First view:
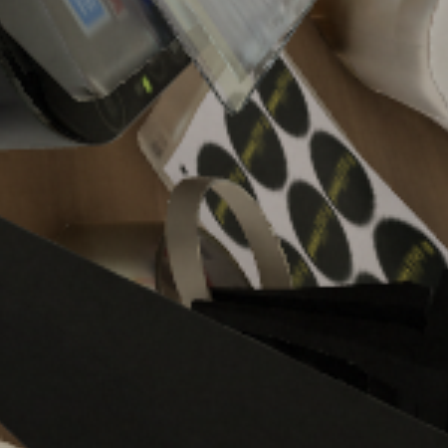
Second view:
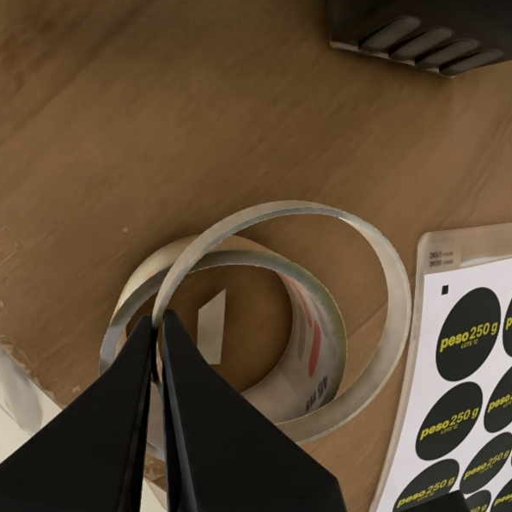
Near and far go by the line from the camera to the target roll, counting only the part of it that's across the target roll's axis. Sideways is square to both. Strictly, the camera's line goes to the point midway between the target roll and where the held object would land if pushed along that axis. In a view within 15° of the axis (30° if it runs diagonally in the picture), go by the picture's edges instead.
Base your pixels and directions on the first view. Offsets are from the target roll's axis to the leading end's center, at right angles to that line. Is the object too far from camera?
Yes

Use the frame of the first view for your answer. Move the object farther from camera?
No

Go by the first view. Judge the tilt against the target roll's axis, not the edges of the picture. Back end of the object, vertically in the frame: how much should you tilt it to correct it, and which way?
5°, up

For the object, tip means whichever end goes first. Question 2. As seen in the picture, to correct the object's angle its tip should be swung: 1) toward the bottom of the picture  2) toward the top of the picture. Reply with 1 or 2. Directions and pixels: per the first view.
1

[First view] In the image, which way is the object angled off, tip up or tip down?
Tip up

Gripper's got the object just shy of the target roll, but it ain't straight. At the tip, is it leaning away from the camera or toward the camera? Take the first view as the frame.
Toward

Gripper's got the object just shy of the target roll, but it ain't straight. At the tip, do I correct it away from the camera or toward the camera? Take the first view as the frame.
Away

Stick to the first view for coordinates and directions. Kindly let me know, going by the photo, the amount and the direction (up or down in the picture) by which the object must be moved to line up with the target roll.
Down, 23.8 mm

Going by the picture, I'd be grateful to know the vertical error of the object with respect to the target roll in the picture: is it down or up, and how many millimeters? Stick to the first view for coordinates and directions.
Up, 23.8 mm
